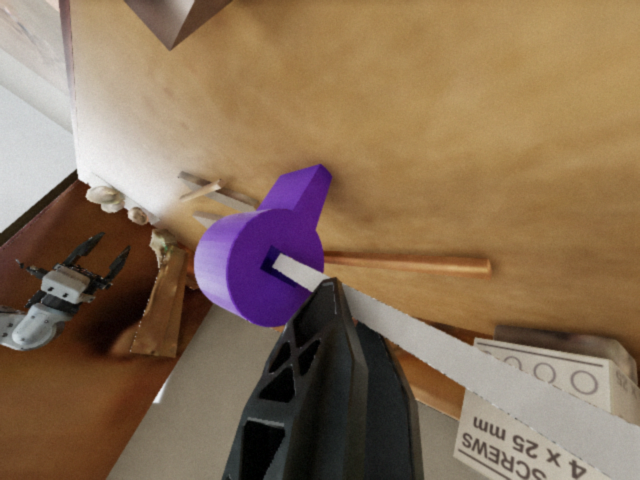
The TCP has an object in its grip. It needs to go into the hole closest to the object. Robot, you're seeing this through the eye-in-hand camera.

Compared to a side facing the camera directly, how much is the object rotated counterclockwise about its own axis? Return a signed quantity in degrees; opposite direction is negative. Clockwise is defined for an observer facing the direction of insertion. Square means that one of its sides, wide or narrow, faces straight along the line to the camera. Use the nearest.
-2

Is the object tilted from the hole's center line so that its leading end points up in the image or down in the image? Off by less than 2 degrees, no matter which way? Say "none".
Up

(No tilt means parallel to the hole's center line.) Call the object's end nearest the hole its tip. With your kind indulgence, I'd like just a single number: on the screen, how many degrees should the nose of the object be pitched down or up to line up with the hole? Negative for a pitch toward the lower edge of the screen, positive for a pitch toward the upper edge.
-11°

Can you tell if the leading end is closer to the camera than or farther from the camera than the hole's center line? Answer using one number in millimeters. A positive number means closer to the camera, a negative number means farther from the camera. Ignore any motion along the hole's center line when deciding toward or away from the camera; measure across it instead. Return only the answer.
0

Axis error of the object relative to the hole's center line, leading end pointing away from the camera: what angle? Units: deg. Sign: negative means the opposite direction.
6

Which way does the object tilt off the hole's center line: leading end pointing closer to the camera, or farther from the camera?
Farther

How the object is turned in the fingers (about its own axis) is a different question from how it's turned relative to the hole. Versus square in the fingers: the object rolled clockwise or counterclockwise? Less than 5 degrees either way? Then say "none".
Counterclockwise

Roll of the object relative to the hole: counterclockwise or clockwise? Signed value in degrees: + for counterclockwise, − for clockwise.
0

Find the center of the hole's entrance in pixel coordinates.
[283, 267]

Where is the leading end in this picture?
[290, 268]

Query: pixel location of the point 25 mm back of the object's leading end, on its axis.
[319, 284]

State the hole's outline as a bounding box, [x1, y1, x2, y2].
[259, 244, 304, 288]

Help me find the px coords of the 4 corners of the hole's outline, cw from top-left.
[271, 244], [304, 266], [295, 288], [259, 268]

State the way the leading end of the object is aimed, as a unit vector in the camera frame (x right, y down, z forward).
[-0.58, -0.18, 0.79]

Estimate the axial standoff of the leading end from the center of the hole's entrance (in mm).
5

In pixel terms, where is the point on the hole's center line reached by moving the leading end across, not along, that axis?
[290, 268]
